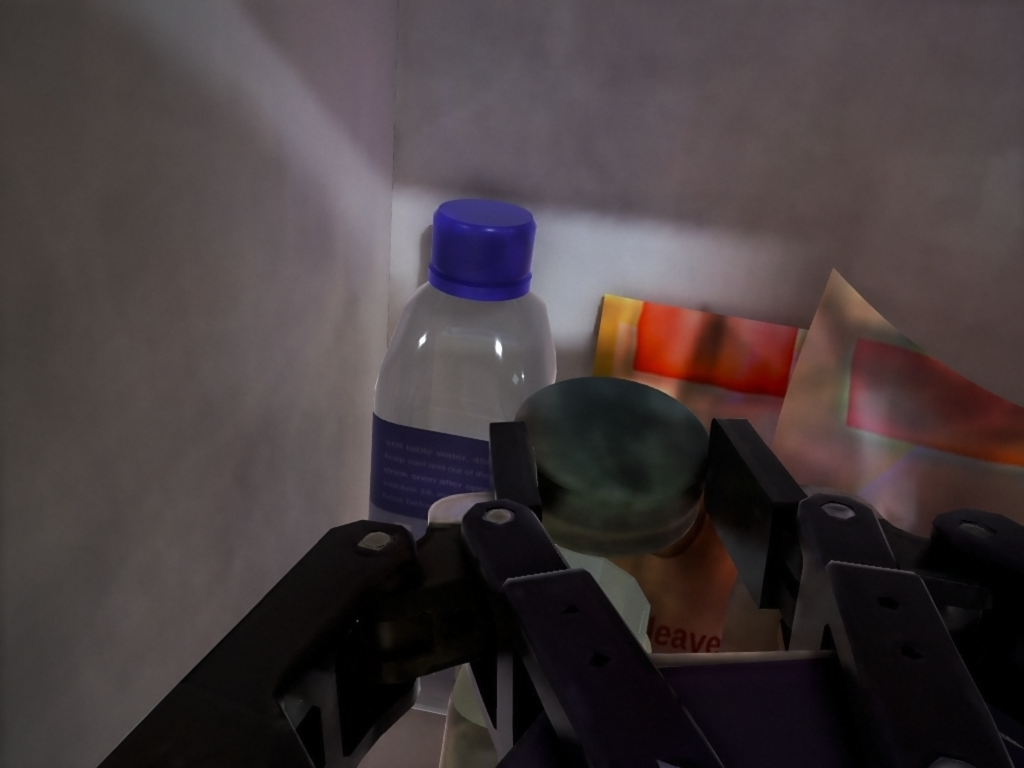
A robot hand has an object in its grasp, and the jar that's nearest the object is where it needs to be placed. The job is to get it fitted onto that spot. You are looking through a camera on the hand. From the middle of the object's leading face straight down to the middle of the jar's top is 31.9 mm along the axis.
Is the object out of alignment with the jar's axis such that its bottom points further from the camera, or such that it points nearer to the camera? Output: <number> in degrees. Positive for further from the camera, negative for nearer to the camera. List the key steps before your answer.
Bottom at [601, 485]
10 mm back along its center line: [607, 451]
If it were straight, that would be at [608, 448]
The difference has a component of 2.7 px nearer to the camera
At about 2.32 px/mm, that's 2.7 / 2.32 = 1.2 mm
Its tail end leans asin(1.2 / 10) = 7° that way, so its bottom points further from the camera
Answer: 7
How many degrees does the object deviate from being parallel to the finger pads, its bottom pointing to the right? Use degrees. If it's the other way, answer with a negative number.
-3
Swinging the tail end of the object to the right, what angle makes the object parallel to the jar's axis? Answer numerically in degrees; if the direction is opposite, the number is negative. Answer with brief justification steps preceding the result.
Bottom at [601, 485]
10 mm back along its center line: [607, 451]
If it were straight, that would be at [608, 448]
The difference has a component of 0.3 px to the left
At about 4.54 px/mm, that's 0.3 / 4.54 = 0.1 mm
Its tail end leans asin(0.1 / 10) = 1° that way, so its bottom points to the right
Answer: 1
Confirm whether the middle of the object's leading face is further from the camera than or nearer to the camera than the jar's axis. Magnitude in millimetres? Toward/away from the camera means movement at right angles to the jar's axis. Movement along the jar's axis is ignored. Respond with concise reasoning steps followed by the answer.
Bottom at [601, 485], jar at [570, 599]
Gap along the axis ≈ 31.9 mm
Pushed straight on, it lands at [581, 592]
Its miss has a component of 9.5 px further from the camera
Scale that way ≈ 2.77 px/mm
Offset = 9.5 / 2.77 = 3.4 mm
Answer: 3.4 mm further
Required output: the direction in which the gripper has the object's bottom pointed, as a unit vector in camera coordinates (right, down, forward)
[-0.07, 0.83, 0.56]
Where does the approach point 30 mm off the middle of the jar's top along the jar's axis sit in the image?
[588, 498]
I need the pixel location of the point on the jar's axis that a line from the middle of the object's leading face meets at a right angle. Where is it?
[589, 492]
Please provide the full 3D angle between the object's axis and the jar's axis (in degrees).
7
